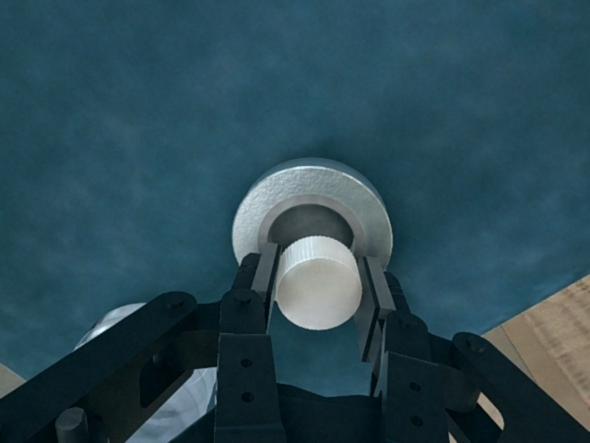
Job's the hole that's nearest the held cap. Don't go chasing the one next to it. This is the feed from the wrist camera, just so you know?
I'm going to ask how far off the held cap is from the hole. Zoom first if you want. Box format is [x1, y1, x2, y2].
[200, 140, 390, 330]
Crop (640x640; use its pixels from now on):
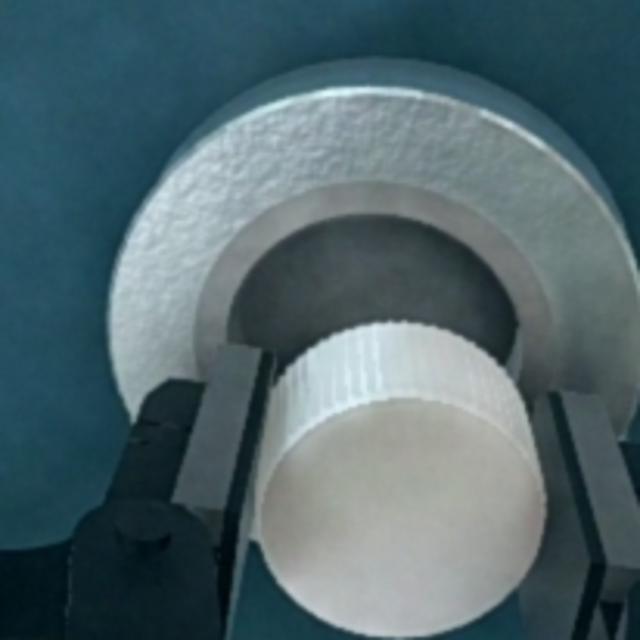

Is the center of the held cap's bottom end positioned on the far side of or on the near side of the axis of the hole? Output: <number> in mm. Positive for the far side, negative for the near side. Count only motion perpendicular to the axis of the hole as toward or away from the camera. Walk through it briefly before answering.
Leading end at (392, 443), hole at (372, 351)
Gap along the axis ≈ 6.0 mm
Pushed straight in, it lands at (395, 418)
Its miss has a component of 63.7 px to the far side
Scale that way ≈ 7.12 px/mm
Offset = 63.7 / 7.12 = 8.9 mm
=> +8.9

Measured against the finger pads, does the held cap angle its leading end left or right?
Left

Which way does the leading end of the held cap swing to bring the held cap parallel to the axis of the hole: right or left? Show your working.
Leading end at (392, 443)
10 mm back along its center line: (397, 487)
If it were straight, that would be at (388, 489)
The difference has a component of 8.6 px right
At about 8.83 px/mm, that's 8.6 / 8.83 = 1.0 mm
Its rear end leans asin(1.0 / 10) = 6° that way, so its leading end points left
=> Right
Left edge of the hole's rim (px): (225, 335)
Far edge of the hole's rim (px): (359, 477)
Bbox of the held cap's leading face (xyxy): [257, 320, 528, 557]
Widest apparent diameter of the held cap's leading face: 272 px
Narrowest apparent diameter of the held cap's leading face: 237 px
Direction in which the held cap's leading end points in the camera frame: [0.00, -0.38, 0.93]
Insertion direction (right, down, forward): [0.10, -0.40, 0.91]
